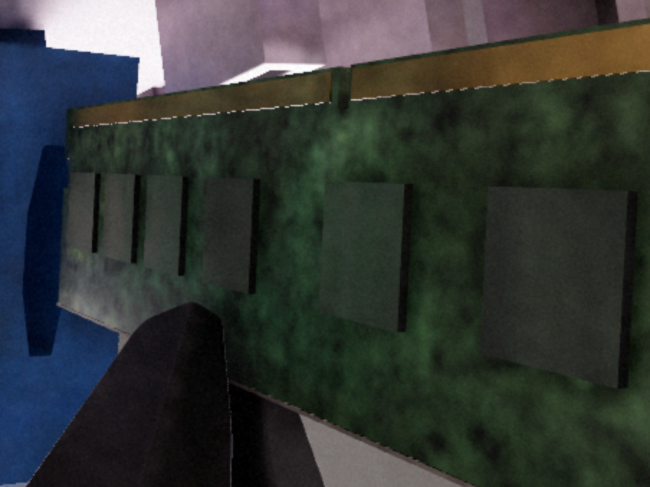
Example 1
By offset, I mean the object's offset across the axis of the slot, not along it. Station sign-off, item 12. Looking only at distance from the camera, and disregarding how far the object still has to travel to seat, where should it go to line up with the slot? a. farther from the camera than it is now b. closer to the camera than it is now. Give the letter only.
a

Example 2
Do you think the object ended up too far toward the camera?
Yes

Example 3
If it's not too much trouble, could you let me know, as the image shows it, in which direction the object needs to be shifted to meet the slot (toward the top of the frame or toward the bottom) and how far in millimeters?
Toward the bottom of the frame, 8 mm

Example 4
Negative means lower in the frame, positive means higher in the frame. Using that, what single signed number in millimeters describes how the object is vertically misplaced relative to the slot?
+8 mm

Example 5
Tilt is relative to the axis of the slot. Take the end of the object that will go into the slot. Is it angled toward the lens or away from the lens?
Away from the lens

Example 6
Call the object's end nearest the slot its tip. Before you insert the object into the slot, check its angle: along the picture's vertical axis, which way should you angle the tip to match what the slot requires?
Up

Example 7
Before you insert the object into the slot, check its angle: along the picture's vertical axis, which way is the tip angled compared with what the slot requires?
Down
